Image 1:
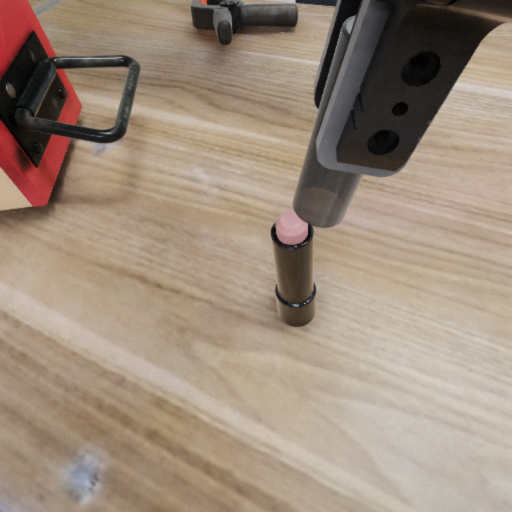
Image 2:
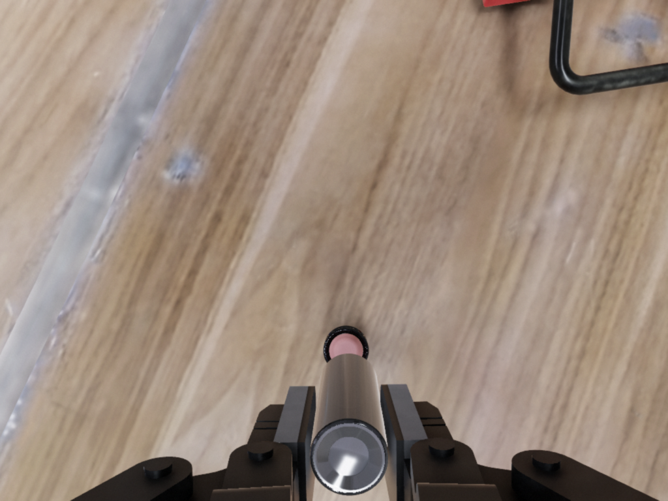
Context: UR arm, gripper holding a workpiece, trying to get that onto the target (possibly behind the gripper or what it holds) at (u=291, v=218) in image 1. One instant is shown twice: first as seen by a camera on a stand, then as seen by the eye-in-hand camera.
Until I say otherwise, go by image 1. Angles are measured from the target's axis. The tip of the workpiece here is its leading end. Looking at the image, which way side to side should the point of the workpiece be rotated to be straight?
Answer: Right
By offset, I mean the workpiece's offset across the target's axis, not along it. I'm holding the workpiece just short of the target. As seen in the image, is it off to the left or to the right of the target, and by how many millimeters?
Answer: To the right, 9.7 mm
